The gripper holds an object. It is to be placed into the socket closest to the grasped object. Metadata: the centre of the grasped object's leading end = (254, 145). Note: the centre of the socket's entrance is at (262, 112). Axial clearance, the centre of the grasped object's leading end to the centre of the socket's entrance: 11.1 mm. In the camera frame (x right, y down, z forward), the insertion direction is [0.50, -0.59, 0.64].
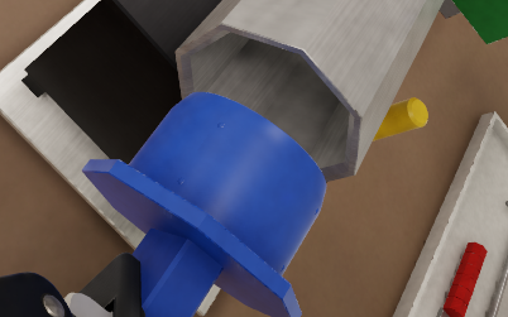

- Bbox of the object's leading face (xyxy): [186, 90, 327, 196]
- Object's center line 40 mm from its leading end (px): (168, 270)
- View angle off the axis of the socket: 53 degrees
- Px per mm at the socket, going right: 3.5
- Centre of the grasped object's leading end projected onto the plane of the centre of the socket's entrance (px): (272, 118)
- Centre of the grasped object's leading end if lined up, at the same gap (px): (244, 138)
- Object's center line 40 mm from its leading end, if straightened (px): (174, 261)
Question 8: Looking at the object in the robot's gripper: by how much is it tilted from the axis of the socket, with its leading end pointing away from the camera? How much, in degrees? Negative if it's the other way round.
-16
